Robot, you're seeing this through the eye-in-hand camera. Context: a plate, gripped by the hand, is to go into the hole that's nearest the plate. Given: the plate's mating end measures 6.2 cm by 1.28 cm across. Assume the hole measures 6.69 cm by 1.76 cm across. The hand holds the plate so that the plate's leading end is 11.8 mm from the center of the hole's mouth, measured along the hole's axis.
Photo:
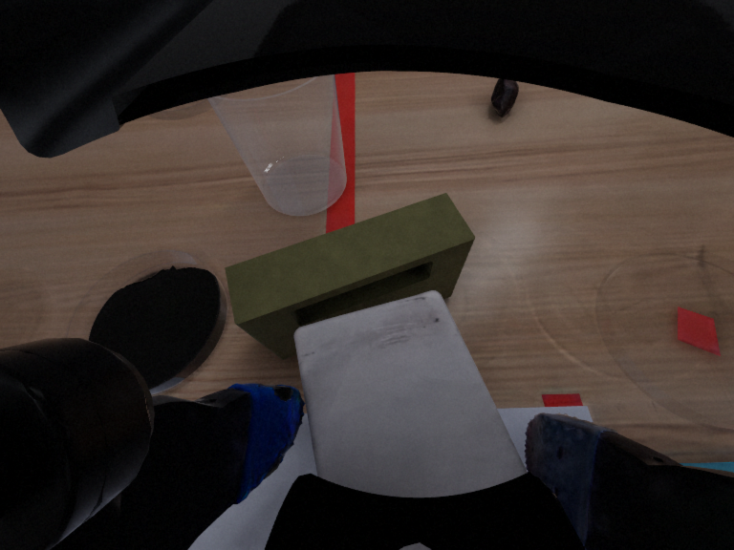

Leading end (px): [367, 312]
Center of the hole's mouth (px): [364, 294]
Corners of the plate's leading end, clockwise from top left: [293, 325], [437, 286], [433, 301], [300, 338]
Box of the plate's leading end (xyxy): [293, 286, 437, 338]
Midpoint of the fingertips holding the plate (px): [407, 412]
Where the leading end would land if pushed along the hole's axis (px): [358, 289]
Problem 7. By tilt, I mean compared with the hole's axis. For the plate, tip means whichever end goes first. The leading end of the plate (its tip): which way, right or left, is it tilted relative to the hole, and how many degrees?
Right, 3°
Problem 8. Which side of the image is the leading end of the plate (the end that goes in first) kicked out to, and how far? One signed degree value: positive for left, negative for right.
-3°
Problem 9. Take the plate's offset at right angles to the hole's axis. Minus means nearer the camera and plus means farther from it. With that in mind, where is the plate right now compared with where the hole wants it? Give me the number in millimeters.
-7.2 mm
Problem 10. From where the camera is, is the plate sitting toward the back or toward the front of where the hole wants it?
front
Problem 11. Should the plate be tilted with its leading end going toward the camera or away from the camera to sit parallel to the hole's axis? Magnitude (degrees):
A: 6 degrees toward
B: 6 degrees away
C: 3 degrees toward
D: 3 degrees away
A
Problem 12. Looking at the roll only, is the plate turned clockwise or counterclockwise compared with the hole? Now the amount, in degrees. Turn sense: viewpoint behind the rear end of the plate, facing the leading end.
Clockwise, 3 degrees
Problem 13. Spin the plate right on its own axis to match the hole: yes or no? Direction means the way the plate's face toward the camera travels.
No
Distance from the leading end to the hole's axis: 7.4 mm
